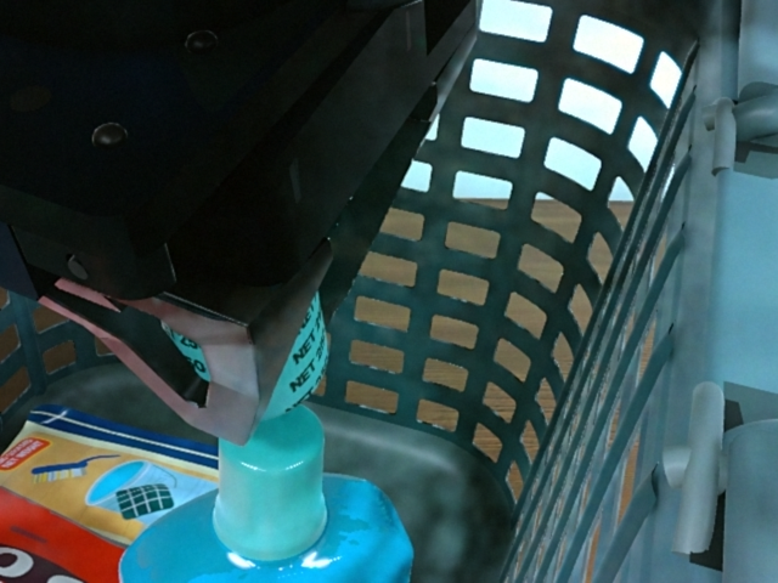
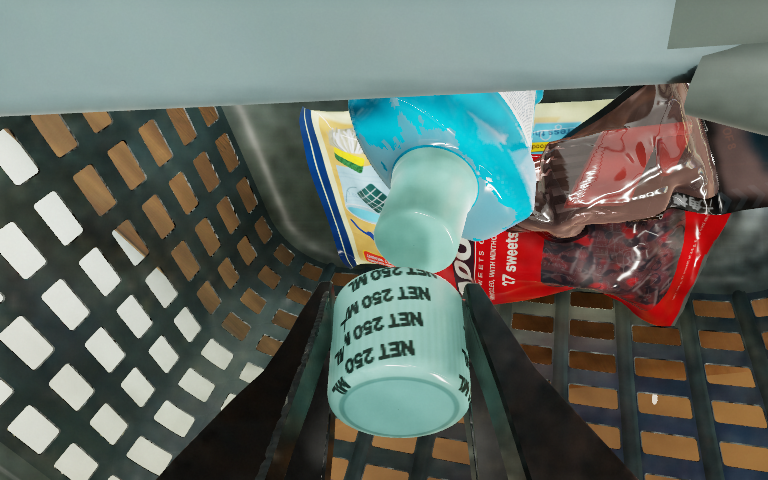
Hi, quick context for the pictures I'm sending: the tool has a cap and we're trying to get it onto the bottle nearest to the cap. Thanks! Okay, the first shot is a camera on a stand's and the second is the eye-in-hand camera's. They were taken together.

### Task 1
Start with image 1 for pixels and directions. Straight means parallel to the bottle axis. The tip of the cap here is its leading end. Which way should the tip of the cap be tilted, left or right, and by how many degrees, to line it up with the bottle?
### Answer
Left, 7.8 degrees
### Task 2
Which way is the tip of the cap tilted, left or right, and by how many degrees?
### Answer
Right, 7.8 degrees
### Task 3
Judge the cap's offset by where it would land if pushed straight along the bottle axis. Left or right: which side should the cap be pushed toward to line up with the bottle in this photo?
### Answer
right
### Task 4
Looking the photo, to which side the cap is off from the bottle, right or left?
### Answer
Left
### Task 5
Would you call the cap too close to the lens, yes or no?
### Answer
No
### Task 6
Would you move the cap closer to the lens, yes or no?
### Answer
Yes
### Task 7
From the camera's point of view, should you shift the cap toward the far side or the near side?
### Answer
The near side
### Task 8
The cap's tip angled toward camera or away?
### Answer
away
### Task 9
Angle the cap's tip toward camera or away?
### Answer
toward
